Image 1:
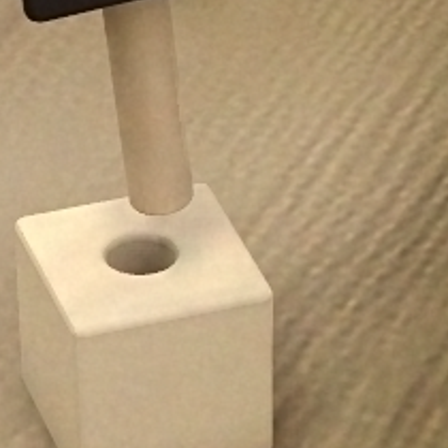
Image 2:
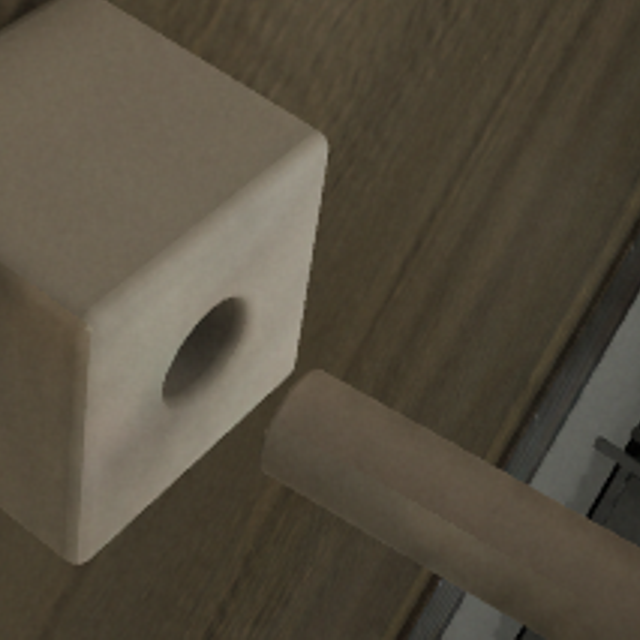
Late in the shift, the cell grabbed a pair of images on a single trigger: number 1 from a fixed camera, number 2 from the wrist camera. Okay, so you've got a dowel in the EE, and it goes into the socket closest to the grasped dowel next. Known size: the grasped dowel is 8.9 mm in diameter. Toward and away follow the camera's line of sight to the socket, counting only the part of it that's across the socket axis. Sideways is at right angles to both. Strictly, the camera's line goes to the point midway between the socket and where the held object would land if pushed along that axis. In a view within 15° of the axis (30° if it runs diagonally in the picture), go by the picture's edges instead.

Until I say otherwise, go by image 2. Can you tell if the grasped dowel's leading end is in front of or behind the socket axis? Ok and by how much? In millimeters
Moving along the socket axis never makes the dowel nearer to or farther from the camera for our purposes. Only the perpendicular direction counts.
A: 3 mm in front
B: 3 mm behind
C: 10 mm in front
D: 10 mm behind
A

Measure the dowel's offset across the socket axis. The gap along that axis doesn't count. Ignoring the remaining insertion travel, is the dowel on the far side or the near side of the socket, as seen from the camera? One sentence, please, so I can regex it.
It is on the near side.

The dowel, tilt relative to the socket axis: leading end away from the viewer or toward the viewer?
toward

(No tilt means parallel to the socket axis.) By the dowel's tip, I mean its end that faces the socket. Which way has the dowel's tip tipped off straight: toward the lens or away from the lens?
Toward the lens, by 3°.

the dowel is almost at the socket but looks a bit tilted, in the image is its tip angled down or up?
its tip is angled down.

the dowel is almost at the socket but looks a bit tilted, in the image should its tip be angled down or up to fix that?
its tip should be angled up.

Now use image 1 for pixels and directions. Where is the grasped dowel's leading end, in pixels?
(161, 198)

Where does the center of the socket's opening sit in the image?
(140, 251)

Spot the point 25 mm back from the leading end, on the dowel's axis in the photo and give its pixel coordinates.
(140, 42)

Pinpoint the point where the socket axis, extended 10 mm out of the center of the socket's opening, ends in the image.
(139, 190)

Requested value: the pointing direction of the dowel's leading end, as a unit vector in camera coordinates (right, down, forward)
[0.12, 0.80, 0.59]

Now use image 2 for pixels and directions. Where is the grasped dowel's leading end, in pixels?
(288, 418)

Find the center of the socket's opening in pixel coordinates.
(209, 355)

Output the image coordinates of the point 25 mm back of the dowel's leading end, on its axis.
(579, 585)

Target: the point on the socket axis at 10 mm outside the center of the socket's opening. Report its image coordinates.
(305, 422)

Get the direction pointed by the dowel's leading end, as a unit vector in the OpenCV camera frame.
[-0.84, -0.42, 0.34]

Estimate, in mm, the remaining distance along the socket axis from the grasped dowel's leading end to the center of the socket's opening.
10 mm

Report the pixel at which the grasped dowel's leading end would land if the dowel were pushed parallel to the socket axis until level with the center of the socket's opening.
(192, 350)

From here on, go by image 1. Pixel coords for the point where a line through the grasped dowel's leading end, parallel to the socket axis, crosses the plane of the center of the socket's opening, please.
(162, 258)
